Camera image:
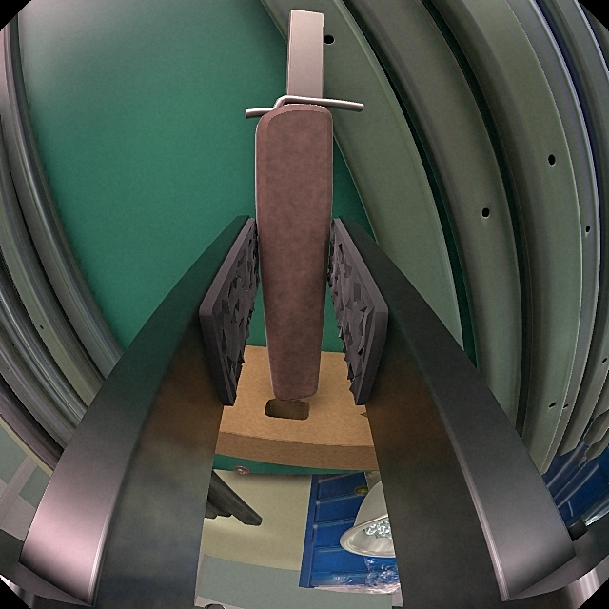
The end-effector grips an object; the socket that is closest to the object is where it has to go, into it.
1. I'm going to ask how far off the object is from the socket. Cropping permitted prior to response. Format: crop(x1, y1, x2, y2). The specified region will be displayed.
crop(200, 220, 450, 470)
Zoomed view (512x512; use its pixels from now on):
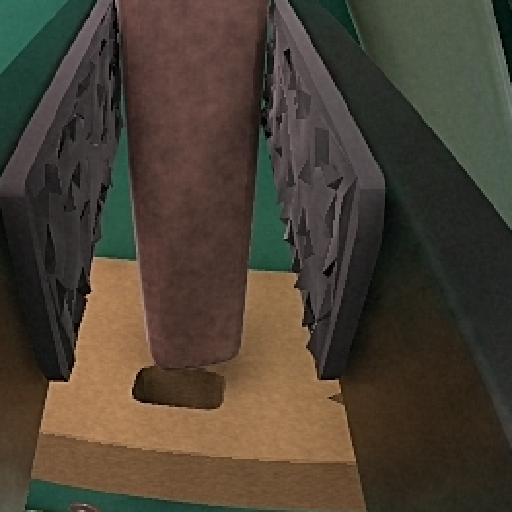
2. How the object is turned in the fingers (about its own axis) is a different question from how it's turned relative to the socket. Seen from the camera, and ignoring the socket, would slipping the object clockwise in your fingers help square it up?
Yes
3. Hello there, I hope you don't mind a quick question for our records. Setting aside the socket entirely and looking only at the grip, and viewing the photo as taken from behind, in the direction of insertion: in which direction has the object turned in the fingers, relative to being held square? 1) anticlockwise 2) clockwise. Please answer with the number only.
1
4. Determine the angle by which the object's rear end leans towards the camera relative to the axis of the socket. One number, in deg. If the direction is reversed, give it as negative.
-2
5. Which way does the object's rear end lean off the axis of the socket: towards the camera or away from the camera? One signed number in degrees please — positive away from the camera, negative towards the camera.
2
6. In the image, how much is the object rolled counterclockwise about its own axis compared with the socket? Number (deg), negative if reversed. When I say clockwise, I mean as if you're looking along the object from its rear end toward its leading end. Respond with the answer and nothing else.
20
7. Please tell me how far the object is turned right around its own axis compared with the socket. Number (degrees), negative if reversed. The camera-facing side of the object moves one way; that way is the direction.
20
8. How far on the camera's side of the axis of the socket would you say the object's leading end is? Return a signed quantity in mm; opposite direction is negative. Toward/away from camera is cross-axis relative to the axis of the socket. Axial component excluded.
-0.3
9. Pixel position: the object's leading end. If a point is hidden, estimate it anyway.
(194, 356)
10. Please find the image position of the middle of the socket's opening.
(179, 387)
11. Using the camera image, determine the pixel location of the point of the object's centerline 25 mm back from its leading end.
(194, 256)
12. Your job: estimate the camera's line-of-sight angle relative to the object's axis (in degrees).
45
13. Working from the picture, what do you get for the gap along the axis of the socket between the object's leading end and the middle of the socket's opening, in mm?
9.6
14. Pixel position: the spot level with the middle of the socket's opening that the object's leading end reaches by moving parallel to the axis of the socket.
(195, 386)
